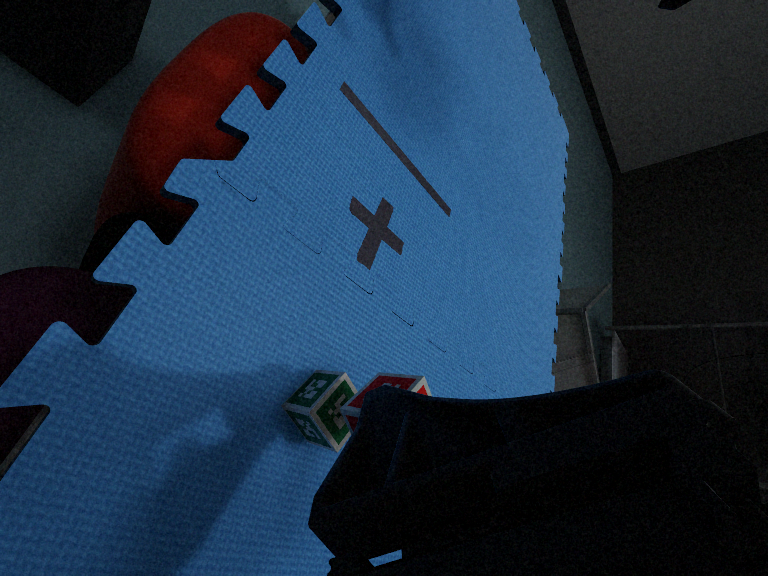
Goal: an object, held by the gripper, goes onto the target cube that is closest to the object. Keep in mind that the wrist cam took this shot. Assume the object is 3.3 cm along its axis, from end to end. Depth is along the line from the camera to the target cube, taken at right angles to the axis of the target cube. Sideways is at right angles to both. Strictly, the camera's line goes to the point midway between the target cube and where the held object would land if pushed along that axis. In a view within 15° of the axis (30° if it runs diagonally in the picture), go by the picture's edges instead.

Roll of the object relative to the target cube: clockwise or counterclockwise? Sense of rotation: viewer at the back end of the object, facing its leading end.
Clockwise
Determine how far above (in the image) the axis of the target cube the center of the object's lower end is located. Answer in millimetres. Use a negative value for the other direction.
1.7
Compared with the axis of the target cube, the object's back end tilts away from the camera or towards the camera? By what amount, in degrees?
1 degree away
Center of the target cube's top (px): (341, 411)
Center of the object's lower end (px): (371, 414)
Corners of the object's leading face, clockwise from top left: (339, 408), (378, 371), (398, 419), (362, 460)
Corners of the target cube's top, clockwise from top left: (345, 371), (369, 410), (337, 453), (308, 412)
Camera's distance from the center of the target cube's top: 21.4 cm
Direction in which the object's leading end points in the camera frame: [-0.72, 0.11, 0.68]
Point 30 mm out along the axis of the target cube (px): (376, 418)
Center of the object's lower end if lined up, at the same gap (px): (370, 417)
